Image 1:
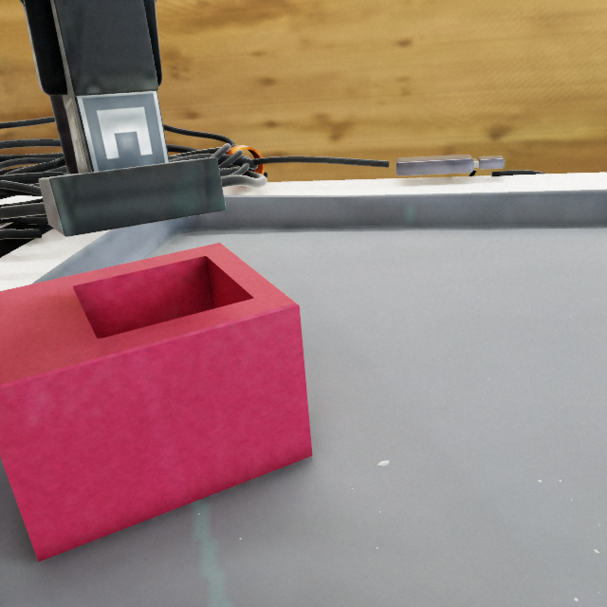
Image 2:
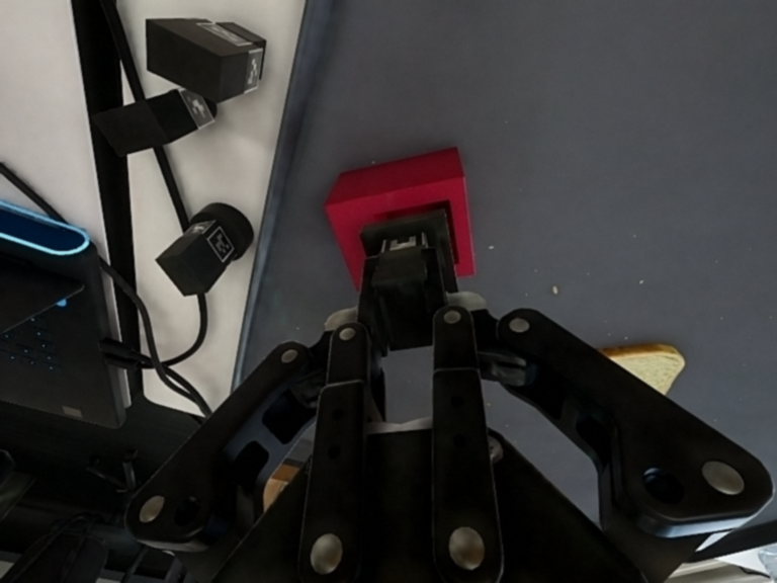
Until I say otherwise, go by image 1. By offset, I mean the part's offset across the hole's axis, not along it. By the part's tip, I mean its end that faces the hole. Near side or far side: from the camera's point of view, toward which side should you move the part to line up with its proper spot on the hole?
Near side

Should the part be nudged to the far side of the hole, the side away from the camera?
No

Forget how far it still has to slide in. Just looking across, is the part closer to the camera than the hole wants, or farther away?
farther away

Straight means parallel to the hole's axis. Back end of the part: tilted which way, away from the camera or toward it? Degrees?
Away from the camera, 10°

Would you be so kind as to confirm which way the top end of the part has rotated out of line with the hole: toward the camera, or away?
Away

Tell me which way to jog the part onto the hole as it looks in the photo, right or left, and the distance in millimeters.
Right, 3.0 millimeters
